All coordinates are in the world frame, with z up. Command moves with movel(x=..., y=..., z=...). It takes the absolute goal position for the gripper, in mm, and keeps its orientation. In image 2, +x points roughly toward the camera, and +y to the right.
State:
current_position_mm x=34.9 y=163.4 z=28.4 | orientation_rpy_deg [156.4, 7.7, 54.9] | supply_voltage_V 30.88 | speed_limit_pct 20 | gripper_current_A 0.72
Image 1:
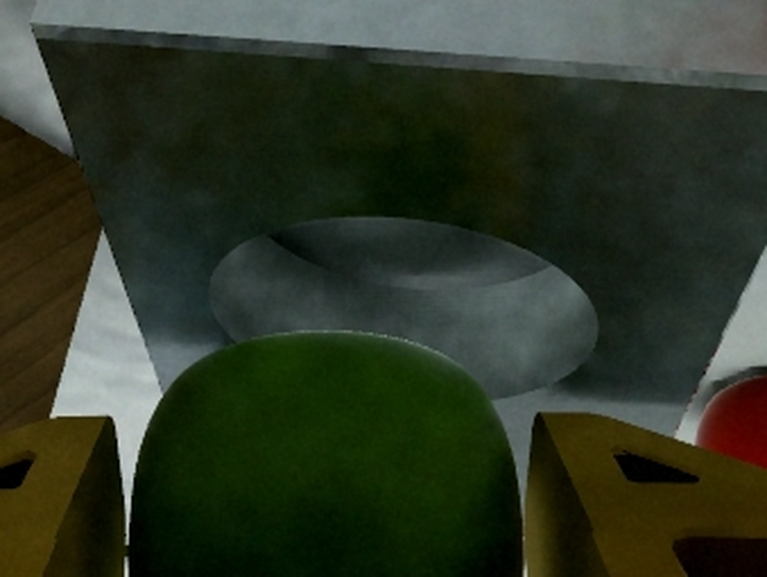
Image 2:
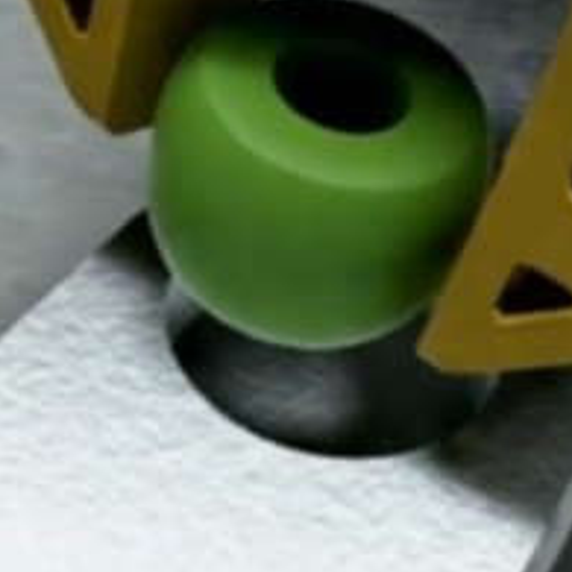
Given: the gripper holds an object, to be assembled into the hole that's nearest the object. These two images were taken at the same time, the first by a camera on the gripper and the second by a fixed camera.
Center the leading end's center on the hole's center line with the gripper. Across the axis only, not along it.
movel(x=37.4, y=168.0, z=28.4)
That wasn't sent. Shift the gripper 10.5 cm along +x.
movel(x=139.9, y=163.4, z=28.4)
